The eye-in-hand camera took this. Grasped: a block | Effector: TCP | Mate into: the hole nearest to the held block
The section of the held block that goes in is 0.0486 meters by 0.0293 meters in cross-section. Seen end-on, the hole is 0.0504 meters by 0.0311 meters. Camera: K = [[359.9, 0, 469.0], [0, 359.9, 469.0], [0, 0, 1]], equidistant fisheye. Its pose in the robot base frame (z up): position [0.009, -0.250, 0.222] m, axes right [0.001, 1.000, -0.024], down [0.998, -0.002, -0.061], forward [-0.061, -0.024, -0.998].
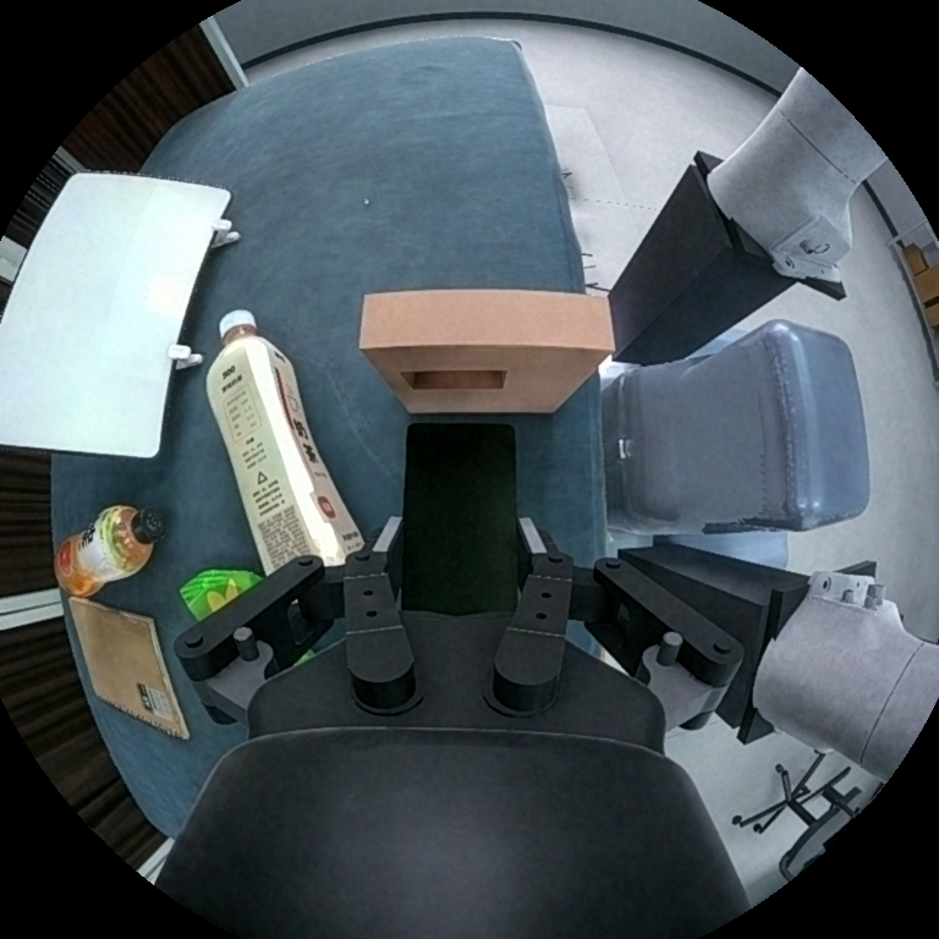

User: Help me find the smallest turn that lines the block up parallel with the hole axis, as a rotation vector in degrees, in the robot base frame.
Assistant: [0, 12, 0]
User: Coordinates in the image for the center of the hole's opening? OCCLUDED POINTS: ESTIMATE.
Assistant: (454, 380)
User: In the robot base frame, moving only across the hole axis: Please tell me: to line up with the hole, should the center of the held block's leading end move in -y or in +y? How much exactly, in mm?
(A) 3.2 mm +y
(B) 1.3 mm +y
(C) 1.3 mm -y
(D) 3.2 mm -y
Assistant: D
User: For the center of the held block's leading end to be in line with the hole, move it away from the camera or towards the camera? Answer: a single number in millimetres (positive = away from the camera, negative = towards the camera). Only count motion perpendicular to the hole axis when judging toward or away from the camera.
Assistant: +1.9
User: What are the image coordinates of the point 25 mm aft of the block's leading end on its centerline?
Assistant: (460, 484)
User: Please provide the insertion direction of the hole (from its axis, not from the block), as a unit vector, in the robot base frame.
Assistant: [-1.00, 0.00, 0.00]
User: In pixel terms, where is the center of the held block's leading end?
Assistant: (460, 433)
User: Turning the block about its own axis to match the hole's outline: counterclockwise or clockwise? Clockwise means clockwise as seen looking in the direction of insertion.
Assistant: Counterclockwise
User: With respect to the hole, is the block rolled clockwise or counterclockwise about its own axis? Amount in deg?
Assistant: 3° clockwise
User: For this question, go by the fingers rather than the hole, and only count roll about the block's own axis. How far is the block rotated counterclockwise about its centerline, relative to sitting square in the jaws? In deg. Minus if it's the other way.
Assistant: -2
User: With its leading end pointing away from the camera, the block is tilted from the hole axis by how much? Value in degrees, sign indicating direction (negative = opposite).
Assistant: +12
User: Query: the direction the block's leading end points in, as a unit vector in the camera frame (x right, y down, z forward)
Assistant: [0.01, -0.96, 0.26]
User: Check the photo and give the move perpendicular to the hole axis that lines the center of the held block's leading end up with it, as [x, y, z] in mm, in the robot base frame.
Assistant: [0.0, -3.2, -1.8]
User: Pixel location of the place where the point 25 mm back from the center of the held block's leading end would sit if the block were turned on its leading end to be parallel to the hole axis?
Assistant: (460, 485)
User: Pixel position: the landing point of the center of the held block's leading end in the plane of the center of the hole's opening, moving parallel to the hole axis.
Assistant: (461, 379)
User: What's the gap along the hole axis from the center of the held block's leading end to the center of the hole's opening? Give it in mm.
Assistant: 27.3 mm
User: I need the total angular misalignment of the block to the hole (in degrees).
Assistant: 12
